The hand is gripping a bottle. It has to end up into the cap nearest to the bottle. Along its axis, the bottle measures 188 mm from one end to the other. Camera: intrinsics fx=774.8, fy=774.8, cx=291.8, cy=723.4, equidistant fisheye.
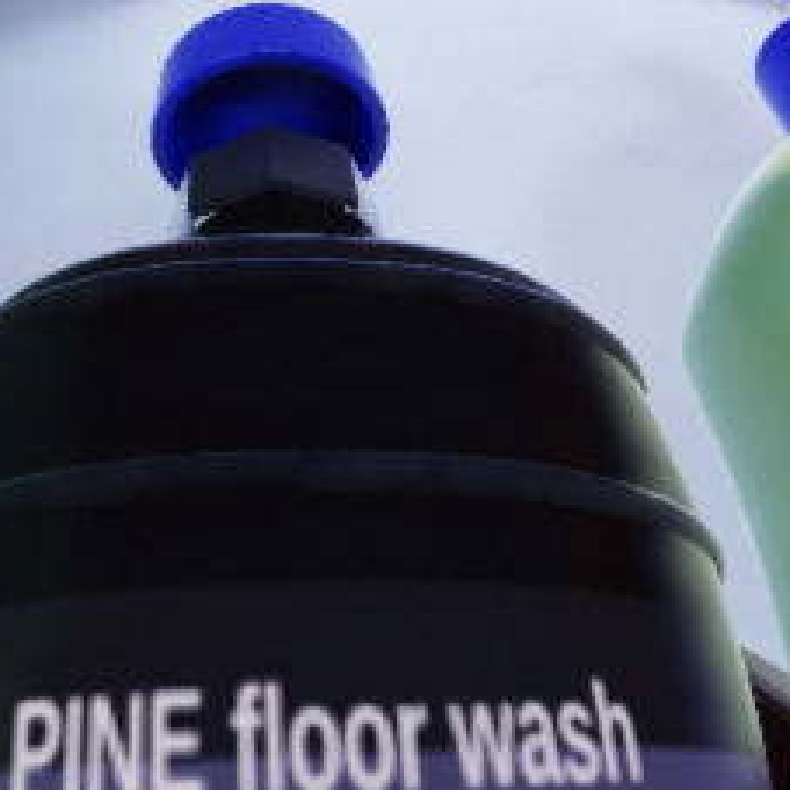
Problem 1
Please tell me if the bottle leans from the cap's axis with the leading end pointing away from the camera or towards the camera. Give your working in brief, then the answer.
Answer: Leading end at (273, 209)
50 mm back along its center line: (291, 510)
If it were straight, that would be at (299, 546)
The difference has a component of 31.1 px towards the camera
At about 3.97 px/mm, that's 31.1 / 3.97 = 7.8 mm
Its back end leans asin(7.8 / 50) = 9° that way, so its leading end points away from the camera
Final answer: away
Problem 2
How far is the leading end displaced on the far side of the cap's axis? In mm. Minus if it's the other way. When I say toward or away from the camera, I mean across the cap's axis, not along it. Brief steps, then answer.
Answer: Leading end at (273, 209), cap at (270, 143)
Gap along the axis ≈ 10.8 mm
Pushed straight in, it lands at (269, 160)
Its miss has a component of 17.5 px away from the camera
Scale that way ≈ 5.17 px/mm
Offset = 17.5 / 5.17 = 3.4 mm
Final answer: 3.4
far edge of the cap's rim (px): (275, 213)
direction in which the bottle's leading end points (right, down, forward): [-0.05, -0.95, 0.31]
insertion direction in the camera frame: [-0.06, -0.99, 0.15]
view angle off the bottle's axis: 34 deg
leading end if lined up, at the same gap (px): (274, 191)
